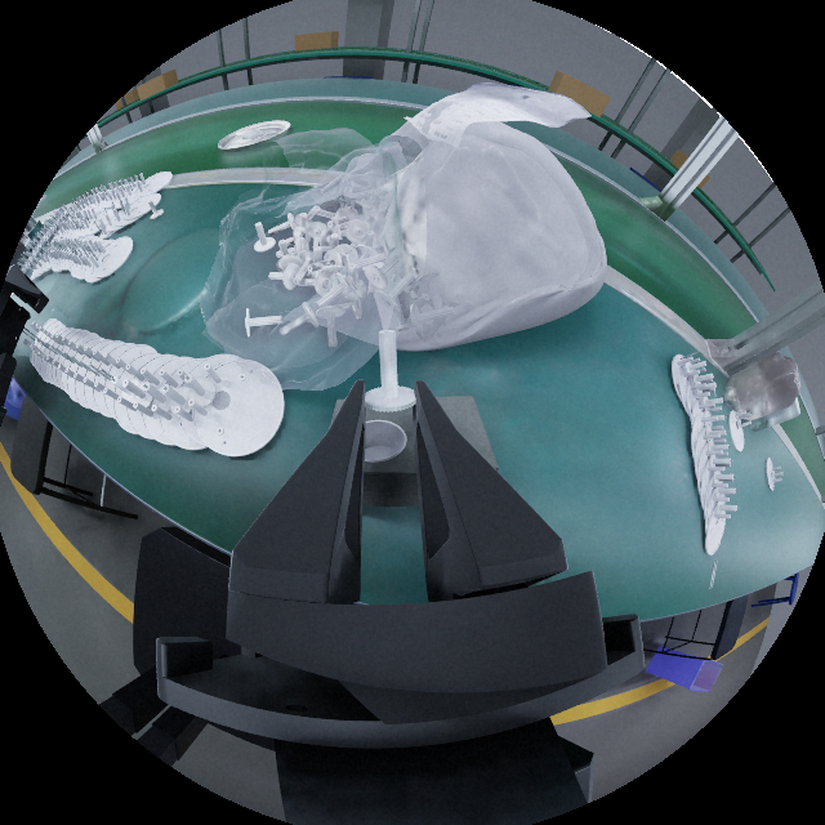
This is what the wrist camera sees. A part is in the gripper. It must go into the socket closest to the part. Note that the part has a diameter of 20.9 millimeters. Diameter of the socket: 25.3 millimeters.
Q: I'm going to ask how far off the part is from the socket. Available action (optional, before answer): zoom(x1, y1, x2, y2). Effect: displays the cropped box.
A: zoom(250, 250, 510, 510)
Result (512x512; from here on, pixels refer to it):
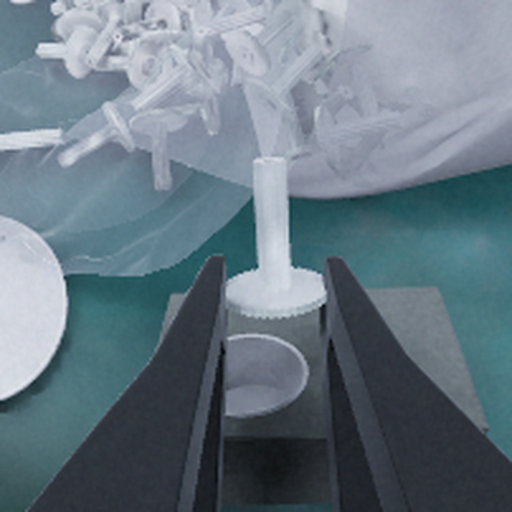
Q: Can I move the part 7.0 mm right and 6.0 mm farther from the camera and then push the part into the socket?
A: No. That move goes the wrong way. Swing the part's rear end 11 degrees closer to the camera, pivoting on its leading end. Move the part 7.0 mm left and 6.0 mm farther from the camera. Then guide it straight in.
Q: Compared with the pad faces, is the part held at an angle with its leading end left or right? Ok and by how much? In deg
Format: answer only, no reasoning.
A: right, 4 degrees
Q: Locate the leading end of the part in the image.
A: (276, 300)
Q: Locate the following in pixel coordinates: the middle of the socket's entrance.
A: (247, 372)
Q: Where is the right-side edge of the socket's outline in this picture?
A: (303, 368)
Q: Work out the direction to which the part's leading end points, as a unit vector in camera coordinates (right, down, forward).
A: [0.02, 0.89, 0.45]
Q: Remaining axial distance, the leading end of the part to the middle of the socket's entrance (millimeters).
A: 23.8 mm
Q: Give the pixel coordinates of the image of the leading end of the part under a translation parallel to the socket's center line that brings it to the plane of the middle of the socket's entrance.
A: (280, 388)
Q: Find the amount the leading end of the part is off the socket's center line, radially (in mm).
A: 9.2 mm
